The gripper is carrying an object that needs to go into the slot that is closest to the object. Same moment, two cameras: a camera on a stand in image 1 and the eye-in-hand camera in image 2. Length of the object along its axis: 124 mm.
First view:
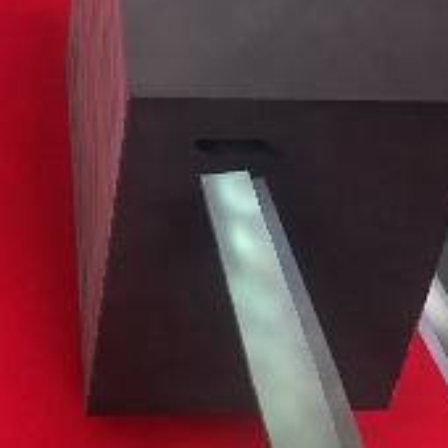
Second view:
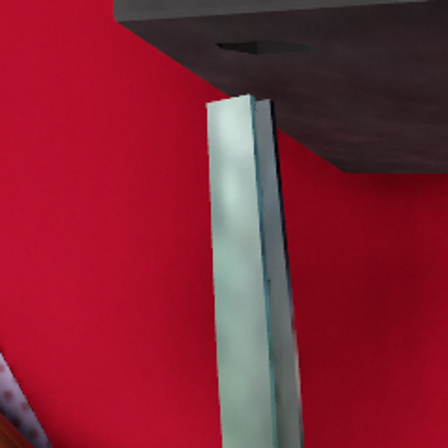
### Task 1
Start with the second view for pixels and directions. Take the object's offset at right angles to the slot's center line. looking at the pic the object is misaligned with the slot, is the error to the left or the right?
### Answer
to the left

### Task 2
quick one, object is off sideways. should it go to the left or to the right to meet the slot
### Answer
to the right

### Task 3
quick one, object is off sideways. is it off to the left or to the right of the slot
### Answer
to the left

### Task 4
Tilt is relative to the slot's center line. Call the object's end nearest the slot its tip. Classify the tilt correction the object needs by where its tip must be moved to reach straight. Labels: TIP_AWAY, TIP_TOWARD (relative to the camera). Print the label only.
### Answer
TIP_TOWARD

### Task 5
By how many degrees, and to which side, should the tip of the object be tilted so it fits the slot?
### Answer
9° to the right

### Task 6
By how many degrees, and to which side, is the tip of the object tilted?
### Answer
9° to the left

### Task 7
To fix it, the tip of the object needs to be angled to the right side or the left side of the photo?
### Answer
It needs to be angled to the right side.
